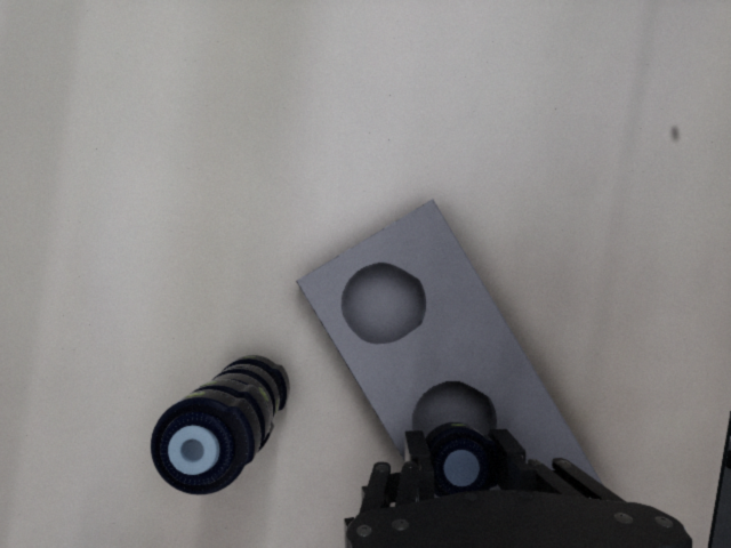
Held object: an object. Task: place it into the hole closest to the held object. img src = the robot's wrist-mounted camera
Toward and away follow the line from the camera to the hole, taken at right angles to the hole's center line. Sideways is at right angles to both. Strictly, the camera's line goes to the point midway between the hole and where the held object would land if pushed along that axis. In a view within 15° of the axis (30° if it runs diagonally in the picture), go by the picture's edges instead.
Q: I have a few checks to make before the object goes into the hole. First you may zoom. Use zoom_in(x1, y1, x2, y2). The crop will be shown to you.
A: zoom_in(310, 278, 580, 548)
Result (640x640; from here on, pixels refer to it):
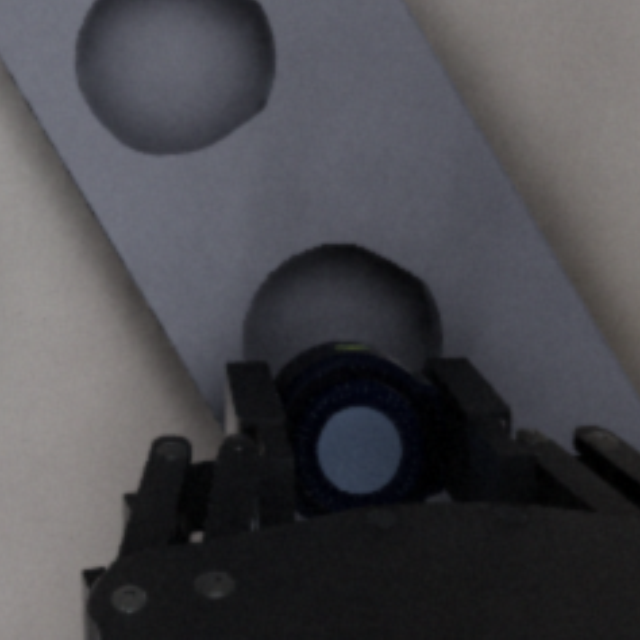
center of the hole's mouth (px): [343, 339]
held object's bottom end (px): [348, 425]
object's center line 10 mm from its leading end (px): [362, 445]
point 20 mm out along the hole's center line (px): [367, 381]
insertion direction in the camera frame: [0.00, -0.01, 1.00]
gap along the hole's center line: 6.6 mm
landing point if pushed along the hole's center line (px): [341, 410]
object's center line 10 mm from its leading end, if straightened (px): [360, 450]
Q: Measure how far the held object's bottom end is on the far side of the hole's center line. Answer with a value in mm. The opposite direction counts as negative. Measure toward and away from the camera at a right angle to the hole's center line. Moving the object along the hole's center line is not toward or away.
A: +11.1
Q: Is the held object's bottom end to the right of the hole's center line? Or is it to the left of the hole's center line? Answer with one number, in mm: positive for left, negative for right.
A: +6.3
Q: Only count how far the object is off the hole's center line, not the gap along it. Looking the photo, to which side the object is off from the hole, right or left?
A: Left
